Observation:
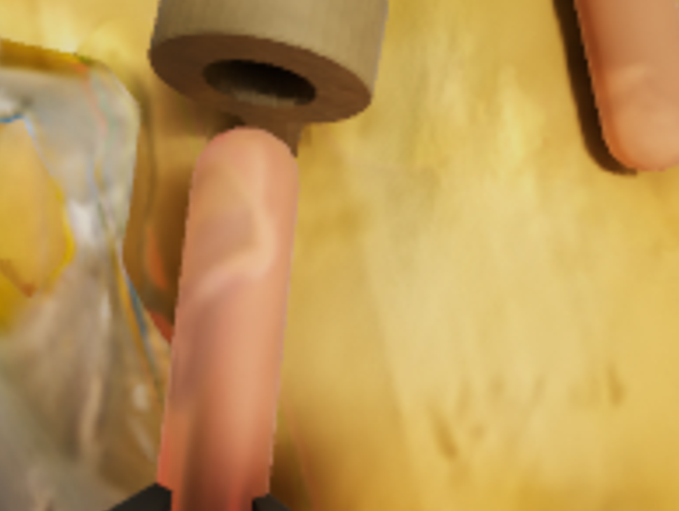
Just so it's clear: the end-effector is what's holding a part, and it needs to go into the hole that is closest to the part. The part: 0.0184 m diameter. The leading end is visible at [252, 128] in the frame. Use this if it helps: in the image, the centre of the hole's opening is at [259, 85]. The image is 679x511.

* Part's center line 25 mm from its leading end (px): [236, 269]
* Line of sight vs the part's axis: 74 degrees
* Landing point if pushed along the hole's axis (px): [259, 91]
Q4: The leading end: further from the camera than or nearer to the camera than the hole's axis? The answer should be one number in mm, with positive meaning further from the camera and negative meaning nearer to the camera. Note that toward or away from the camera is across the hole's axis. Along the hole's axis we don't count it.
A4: 2.9
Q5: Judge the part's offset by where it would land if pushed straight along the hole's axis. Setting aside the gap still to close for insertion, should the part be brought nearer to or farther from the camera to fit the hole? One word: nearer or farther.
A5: nearer
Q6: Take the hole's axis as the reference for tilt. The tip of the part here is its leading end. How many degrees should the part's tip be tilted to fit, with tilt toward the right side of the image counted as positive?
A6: 5°
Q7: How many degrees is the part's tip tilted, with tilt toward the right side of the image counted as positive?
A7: -5°
